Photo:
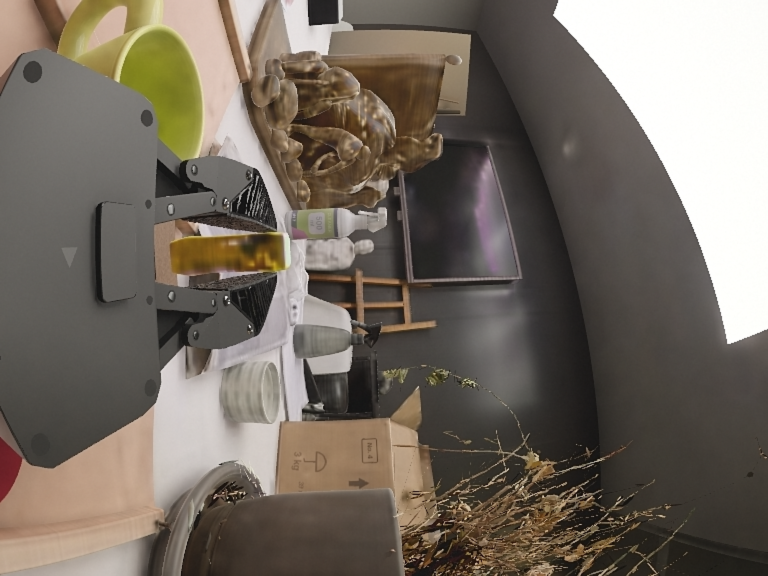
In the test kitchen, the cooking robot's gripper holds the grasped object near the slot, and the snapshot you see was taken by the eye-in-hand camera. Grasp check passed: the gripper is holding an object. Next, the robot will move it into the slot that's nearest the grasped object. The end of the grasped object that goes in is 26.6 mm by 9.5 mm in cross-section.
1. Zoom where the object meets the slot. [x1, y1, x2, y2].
[110, 180, 300, 370]
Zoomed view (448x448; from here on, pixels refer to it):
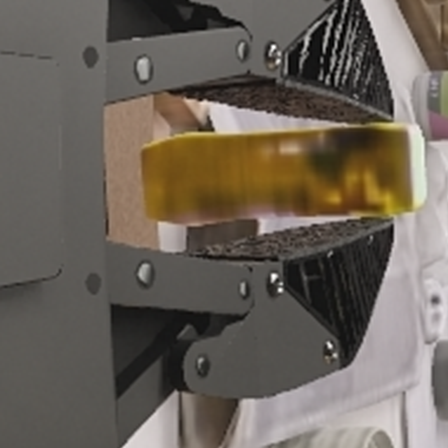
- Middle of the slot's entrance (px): [93, 189]
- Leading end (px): [149, 182]
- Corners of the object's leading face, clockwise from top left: [136, 146], [155, 143], [162, 217], [143, 221]
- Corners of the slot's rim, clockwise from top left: [78, 138], [104, 138], [109, 237], [83, 242]
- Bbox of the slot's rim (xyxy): [78, 138, 109, 242]
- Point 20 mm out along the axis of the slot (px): [143, 184]
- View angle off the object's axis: 46°
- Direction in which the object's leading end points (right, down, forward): [-0.99, 0.00, 0.14]
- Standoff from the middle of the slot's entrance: 21.3 mm
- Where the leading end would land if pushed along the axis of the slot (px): [96, 187]
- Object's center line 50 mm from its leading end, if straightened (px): [294, 171]
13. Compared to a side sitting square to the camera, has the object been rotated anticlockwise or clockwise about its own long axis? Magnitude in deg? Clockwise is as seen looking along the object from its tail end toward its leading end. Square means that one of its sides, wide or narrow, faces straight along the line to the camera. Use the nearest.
Anticlockwise, 4°
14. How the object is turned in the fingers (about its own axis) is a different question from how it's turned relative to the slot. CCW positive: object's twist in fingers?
+5°
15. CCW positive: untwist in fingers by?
-5°
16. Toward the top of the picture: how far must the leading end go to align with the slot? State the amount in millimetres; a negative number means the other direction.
-0.6
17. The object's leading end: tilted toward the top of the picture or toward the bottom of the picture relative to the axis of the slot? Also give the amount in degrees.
Up, 1°
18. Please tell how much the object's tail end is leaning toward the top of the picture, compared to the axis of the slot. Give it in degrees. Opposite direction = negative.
-1
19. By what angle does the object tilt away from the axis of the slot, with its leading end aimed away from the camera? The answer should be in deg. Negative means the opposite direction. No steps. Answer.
11
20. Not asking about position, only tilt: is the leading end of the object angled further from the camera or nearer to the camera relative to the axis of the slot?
Further
